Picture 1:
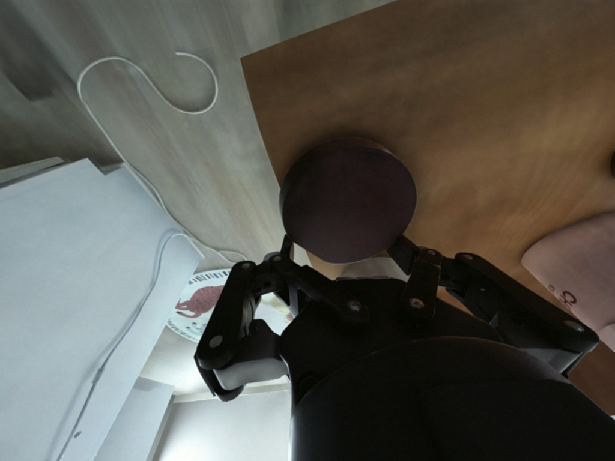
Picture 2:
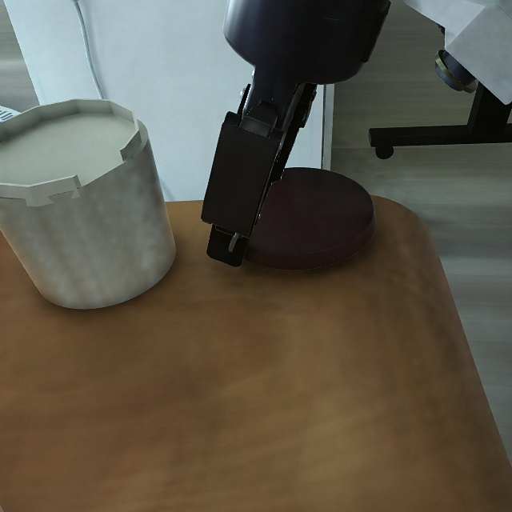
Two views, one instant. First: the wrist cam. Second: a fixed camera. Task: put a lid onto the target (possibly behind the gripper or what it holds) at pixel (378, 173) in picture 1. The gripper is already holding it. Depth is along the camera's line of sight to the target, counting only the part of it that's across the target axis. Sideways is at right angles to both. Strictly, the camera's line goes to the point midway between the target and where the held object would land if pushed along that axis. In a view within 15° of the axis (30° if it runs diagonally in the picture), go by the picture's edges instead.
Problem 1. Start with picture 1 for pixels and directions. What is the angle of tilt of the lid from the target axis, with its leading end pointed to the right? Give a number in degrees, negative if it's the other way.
1

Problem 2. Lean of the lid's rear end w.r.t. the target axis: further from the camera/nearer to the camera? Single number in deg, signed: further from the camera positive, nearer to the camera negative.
2

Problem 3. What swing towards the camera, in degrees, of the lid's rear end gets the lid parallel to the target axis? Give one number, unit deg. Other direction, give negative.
2

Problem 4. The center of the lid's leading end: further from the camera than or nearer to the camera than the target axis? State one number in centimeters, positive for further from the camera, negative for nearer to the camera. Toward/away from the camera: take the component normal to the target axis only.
0.61

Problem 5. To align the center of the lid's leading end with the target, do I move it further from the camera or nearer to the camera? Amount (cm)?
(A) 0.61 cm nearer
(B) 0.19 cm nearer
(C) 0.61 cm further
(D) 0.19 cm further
A
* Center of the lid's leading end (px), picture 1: (340, 207)
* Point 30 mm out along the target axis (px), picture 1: (396, 193)
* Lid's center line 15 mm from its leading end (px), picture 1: (344, 219)
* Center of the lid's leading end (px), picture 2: (297, 222)
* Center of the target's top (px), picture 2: (327, 257)
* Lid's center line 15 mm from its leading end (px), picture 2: (296, 204)
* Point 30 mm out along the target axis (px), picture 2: (329, 218)
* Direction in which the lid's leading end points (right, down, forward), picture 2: [0.09, 0.75, 0.65]
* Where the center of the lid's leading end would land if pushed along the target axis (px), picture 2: (297, 227)
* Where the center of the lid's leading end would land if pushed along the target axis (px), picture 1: (339, 204)

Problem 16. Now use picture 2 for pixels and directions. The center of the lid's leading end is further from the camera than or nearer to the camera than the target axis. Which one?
Further

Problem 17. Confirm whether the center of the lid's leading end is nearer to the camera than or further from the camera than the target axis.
Further
